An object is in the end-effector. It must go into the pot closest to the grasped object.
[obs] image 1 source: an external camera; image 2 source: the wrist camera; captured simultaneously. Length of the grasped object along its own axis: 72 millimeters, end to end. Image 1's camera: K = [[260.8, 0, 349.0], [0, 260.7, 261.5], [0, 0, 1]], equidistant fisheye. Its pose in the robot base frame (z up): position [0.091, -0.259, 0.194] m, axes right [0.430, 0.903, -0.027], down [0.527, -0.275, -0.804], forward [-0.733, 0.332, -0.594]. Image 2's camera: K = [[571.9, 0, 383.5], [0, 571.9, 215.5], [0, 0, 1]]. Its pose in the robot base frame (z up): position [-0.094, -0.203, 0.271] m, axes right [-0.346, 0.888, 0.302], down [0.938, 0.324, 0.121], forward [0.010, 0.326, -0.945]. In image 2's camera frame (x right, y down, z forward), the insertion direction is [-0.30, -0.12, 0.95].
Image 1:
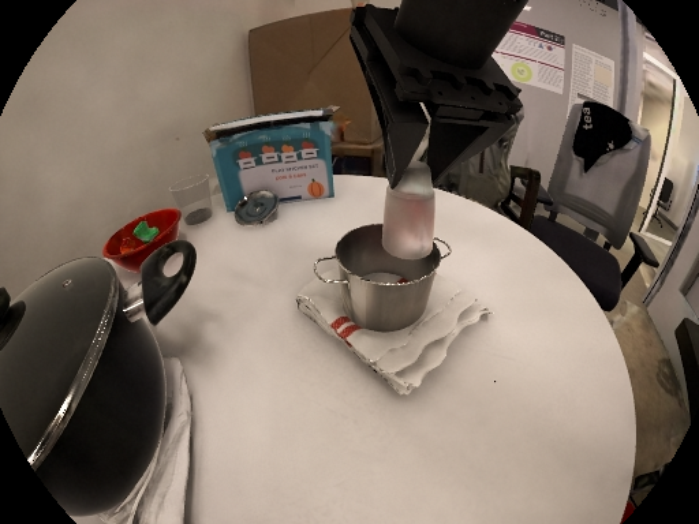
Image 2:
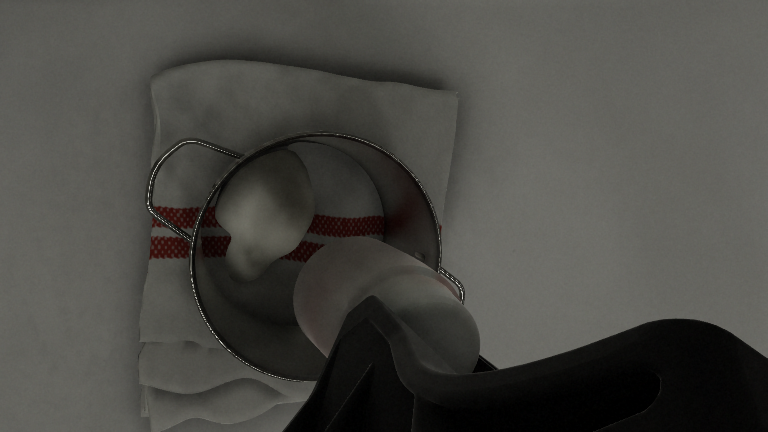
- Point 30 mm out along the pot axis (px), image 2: (341, 278)
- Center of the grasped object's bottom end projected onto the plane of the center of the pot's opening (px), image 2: (350, 291)
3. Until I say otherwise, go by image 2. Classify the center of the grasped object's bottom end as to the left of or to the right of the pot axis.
Right
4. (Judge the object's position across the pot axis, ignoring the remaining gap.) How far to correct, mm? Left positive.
10 mm
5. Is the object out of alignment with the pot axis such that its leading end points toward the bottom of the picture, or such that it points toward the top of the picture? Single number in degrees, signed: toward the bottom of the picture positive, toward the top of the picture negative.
-2
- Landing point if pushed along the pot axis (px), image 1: (406, 249)
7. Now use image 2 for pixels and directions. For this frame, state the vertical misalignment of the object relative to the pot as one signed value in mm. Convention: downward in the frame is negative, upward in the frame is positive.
-13 mm
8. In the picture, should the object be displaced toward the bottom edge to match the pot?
No
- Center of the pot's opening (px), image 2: (322, 260)
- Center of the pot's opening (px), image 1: (388, 249)
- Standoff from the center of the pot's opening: 6 mm
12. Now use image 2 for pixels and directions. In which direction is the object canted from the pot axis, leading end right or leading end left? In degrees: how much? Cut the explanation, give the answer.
Right, 1°
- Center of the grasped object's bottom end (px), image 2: (354, 295)
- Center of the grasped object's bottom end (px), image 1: (407, 244)
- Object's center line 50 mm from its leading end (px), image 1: (413, 192)
